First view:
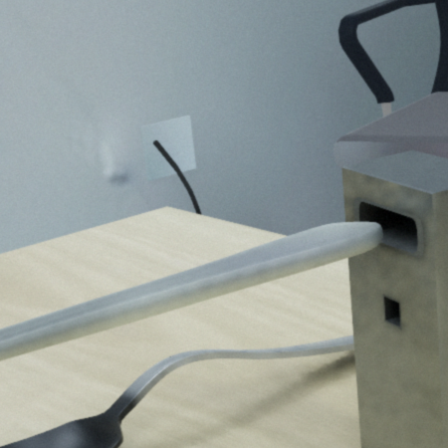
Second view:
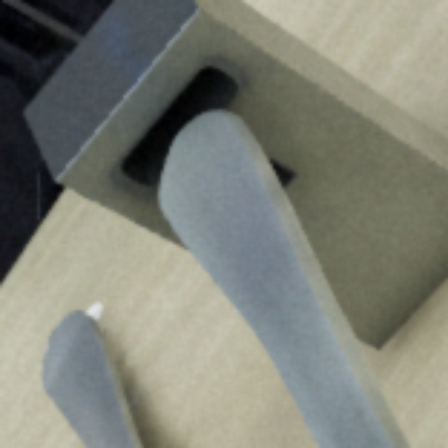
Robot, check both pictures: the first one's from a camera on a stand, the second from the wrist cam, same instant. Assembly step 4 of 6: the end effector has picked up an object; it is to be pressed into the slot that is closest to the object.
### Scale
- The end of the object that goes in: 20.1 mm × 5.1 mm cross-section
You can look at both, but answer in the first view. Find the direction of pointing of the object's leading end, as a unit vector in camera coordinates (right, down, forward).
[0.88, -0.27, 0.38]
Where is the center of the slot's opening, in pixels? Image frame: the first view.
(387, 227)
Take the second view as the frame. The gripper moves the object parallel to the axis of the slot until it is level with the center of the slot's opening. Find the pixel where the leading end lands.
(179, 125)
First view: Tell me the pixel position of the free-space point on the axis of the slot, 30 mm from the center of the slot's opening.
(276, 255)
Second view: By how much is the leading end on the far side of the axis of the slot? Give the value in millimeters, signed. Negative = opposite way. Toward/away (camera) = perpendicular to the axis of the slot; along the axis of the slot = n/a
-1
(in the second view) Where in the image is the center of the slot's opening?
(180, 128)
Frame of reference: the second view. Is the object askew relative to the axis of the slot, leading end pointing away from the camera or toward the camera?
Toward
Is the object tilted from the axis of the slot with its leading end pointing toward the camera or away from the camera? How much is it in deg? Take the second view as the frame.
Toward, 2.8 degrees
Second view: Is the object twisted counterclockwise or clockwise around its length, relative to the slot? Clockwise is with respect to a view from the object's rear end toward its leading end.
Counterclockwise
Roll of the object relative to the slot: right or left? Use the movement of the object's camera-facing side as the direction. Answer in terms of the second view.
Left
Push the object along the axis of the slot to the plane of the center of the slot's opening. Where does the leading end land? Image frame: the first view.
(388, 225)
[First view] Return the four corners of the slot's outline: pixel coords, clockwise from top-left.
(358, 200), (416, 219), (418, 256), (360, 234)
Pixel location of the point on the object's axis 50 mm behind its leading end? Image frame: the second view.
(302, 334)
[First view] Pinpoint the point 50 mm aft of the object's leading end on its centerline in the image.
(184, 287)
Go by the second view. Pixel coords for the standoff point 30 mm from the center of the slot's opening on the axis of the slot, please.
(240, 234)
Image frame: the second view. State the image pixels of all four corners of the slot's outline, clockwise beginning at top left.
(207, 61), (245, 85), (154, 191), (115, 170)
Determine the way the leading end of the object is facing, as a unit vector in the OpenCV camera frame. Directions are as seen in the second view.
[-0.41, -0.63, 0.66]
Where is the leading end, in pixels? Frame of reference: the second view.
(185, 136)
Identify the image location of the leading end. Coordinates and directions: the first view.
(376, 228)
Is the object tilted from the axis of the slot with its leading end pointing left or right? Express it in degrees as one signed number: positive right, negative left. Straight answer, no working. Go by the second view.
-0.7
